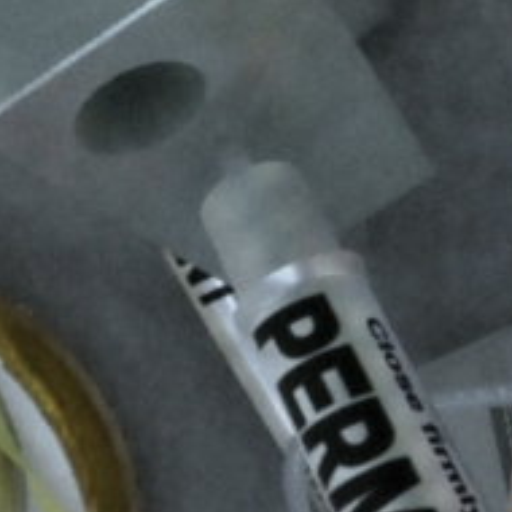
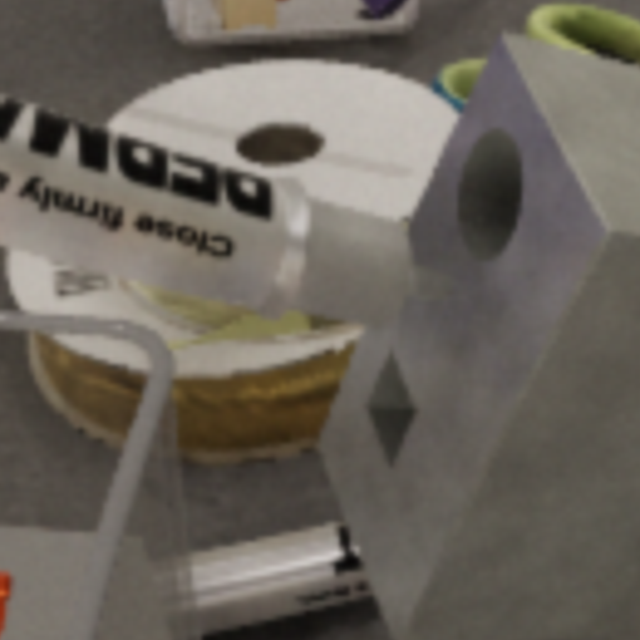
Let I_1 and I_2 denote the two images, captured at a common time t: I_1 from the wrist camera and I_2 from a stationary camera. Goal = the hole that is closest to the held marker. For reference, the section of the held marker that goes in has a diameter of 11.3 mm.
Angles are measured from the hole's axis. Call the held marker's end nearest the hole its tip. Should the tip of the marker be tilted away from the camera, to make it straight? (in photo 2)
No
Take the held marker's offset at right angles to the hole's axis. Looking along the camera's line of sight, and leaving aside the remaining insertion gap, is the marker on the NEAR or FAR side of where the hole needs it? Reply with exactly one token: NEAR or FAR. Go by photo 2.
FAR
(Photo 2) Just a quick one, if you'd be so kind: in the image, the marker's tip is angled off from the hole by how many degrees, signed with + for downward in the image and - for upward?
+4°
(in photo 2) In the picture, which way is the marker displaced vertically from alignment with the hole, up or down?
Down
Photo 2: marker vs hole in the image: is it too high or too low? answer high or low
low
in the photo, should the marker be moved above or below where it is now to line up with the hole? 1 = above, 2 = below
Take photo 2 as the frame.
1
